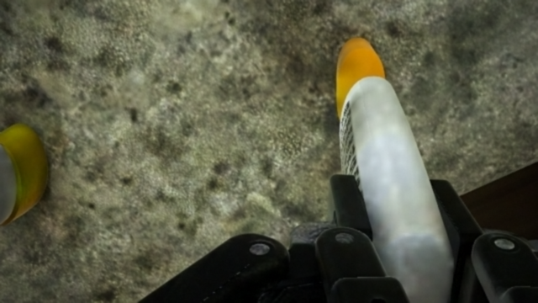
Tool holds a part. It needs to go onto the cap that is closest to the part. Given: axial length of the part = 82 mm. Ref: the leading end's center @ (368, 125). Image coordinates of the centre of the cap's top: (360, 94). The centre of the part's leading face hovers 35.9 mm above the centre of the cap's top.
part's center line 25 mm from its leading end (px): (376, 164)
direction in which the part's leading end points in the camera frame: [0.03, -0.55, 0.84]
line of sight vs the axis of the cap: 16°
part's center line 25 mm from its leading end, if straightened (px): (373, 149)
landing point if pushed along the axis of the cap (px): (361, 98)
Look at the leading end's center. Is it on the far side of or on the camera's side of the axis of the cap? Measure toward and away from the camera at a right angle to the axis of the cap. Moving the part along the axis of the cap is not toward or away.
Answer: far side
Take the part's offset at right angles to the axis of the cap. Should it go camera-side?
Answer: Yes.
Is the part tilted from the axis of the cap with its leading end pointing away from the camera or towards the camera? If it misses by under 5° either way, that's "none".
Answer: towards
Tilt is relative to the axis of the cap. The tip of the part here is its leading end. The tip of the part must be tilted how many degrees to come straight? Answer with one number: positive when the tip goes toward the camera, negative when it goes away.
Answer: -13°
